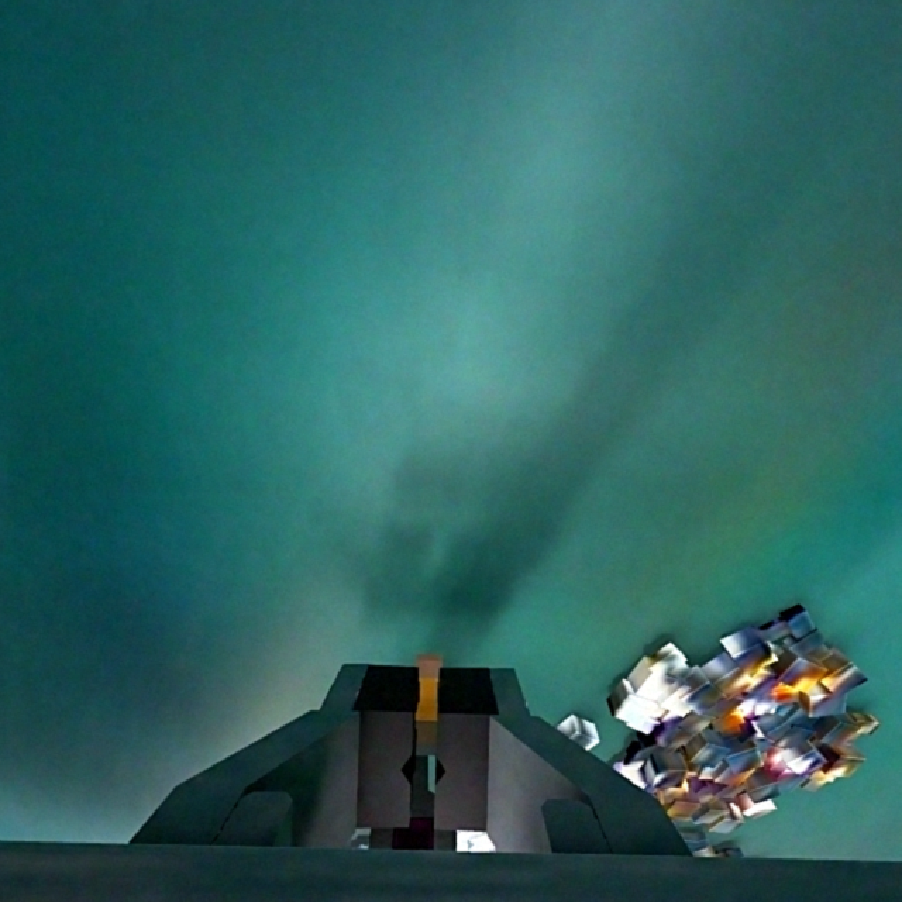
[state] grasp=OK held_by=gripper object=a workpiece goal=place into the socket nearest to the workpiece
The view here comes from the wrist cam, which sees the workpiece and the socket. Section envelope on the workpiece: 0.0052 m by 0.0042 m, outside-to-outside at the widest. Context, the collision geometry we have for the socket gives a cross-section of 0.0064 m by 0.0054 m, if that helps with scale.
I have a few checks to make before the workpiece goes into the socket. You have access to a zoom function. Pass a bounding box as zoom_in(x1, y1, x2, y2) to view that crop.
zoom_in(260, 542, 620, 902)
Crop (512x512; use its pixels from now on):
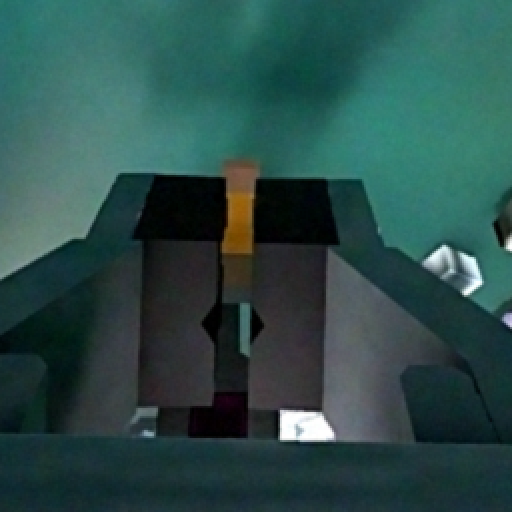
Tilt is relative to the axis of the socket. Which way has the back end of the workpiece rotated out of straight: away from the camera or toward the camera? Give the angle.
Away from the camera, 22.4°
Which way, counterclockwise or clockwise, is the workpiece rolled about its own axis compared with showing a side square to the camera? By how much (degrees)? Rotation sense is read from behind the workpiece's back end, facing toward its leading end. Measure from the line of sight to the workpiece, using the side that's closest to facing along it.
Clockwise, 1.9°
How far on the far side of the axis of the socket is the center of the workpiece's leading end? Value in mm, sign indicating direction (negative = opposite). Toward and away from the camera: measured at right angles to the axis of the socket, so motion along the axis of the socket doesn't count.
9
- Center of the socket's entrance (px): (218, 422)
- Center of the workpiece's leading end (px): (237, 290)
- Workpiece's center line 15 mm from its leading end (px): (240, 182)
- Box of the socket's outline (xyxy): [191, 395, 243, 450]
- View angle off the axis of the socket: 20.7°
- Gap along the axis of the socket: 12 mm
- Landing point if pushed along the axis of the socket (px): (234, 340)
